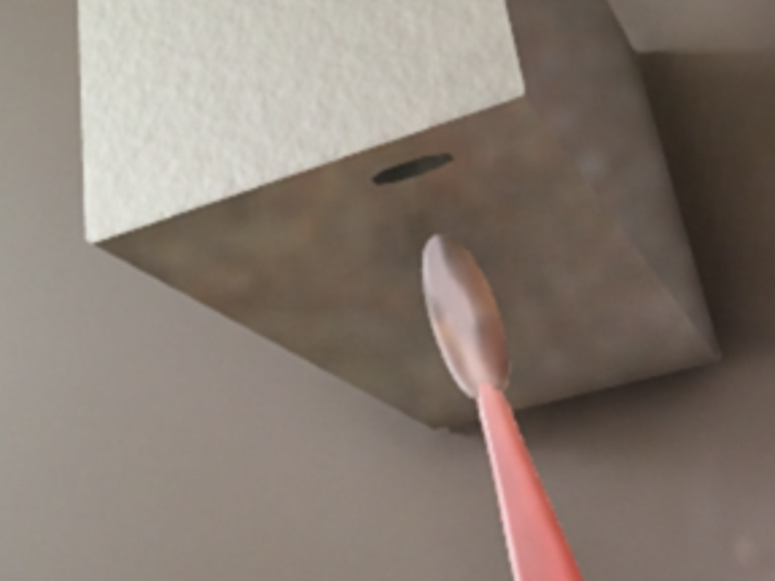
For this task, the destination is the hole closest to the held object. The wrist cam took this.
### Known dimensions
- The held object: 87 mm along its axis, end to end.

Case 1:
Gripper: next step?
Swing the held object's back end 7 degrees to the left, pivoting on its leading end. Move the held object 1.2 mm to the left and 11.6 mm nearer to the camera. Then push it straight in.
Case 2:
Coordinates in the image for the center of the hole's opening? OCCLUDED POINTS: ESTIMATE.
(412,169)
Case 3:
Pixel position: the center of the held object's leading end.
(438,238)
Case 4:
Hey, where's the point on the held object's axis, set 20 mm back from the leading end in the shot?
(501,432)
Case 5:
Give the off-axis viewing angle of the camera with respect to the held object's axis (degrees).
65 degrees
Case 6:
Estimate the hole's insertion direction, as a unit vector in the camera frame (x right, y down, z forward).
[-0.10, -0.88, 0.46]
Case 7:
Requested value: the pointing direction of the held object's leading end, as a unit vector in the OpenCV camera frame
[-0.22, -0.85, 0.49]
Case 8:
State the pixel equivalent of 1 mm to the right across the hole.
11.2
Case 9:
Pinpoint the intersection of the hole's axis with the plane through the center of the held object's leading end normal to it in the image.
(415,188)
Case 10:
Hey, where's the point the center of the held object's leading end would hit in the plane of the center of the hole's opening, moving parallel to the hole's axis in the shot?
(435,220)
